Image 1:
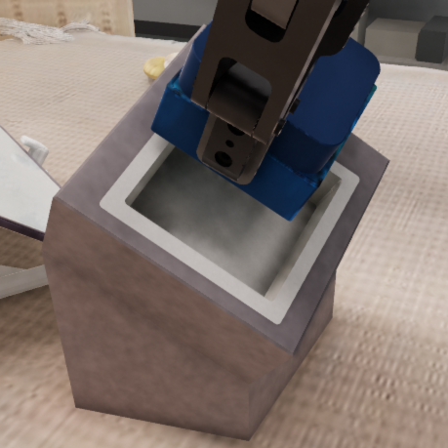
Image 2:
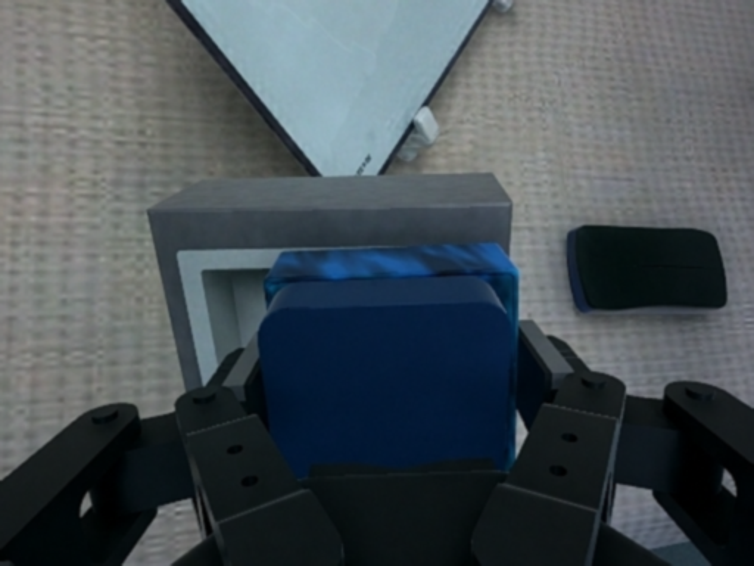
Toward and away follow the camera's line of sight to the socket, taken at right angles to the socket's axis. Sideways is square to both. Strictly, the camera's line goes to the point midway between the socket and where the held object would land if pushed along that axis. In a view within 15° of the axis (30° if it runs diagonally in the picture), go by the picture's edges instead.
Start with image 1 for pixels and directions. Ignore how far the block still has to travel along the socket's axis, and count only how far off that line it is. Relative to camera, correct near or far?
Near
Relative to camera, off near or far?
Far
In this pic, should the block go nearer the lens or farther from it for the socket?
Nearer
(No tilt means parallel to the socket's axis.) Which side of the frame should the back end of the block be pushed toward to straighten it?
Right
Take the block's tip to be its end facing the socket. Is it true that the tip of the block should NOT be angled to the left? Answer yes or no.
no
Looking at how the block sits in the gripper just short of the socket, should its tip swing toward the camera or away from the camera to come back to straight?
Its tip should swing 4° away from the camera.
